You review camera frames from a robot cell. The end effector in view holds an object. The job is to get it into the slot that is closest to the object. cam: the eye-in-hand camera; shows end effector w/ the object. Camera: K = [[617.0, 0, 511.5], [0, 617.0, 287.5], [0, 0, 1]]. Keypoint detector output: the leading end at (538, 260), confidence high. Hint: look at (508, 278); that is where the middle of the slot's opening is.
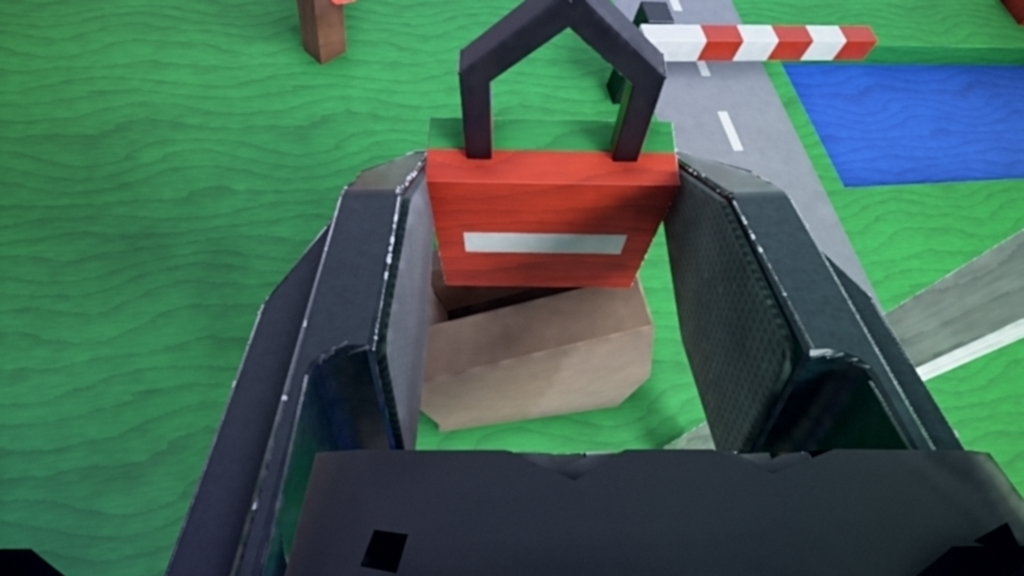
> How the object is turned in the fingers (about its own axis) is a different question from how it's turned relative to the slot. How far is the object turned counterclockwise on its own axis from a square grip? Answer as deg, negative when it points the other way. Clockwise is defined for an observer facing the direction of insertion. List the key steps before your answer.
Across its leading end, its midline runs from (446, 259) to (629, 262)
Square in the fingers, that would run from (446, 261) to (629, 259)
So it's rolled about 2° clockwise
Answer: -2
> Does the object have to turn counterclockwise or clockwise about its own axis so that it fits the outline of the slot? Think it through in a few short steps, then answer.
Across its leading end, its midline runs from (446, 259) to (629, 262)
Matched to the slot, that would run from (447, 275) to (626, 245)
So it's rolled about 12° clockwise
Answer: Counterclockwise
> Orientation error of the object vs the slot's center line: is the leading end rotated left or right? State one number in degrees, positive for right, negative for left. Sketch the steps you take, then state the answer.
Leading end at (538, 260)
50 mm back along its center line: (558, 95)
If it were straight, that would be at (488, 93)
The difference has a component of 64.4 px right
At about 7.43 px/mm, that's 64.4 / 7.43 = 8.7 mm
Its tail end leans asin(8.7 / 50) = 10° that way, so its leading end points left
Answer: -10
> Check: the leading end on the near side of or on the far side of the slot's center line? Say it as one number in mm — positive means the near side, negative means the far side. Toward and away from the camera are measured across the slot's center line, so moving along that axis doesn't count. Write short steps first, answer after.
Leading end at (538, 260), slot at (508, 278)
Gap along the axis ≈ 9.5 mm
Pushed straight in, it lands at (543, 280)
Its miss has a component of 13.5 px to the near side
Scale that way ≈ 3.99 px/mm
Offset = 13.5 / 3.99 = 3.4 mm
Answer: 3.4
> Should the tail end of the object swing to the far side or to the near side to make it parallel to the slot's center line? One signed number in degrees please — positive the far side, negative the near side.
4
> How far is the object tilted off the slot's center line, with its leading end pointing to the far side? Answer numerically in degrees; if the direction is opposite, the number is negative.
4
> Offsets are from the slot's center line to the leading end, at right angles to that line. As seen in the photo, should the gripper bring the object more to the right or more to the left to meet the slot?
It should bring it more to the left.
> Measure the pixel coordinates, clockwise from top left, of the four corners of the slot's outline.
(420, 273), (587, 231), (602, 283), (428, 326)
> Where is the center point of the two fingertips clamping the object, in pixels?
(545, 169)
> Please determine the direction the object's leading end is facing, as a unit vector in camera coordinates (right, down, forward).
[-0.02, 0.40, 0.92]
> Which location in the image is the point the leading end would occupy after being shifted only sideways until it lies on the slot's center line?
(500, 259)
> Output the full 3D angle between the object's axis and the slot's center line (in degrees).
11
